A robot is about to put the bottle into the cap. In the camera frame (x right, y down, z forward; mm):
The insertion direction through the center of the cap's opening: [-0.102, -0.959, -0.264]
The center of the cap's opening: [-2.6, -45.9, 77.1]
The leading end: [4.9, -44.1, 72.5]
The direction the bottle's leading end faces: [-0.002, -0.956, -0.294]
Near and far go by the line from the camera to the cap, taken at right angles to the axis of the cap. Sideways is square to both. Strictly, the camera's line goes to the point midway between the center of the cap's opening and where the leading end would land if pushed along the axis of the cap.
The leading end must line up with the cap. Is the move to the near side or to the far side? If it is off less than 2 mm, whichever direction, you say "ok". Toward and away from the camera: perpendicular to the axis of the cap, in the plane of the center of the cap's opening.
far side
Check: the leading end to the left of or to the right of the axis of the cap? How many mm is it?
right, 7.6 mm
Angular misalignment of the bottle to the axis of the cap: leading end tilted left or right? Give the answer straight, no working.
right
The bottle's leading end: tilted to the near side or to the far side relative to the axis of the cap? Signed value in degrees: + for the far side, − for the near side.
-1
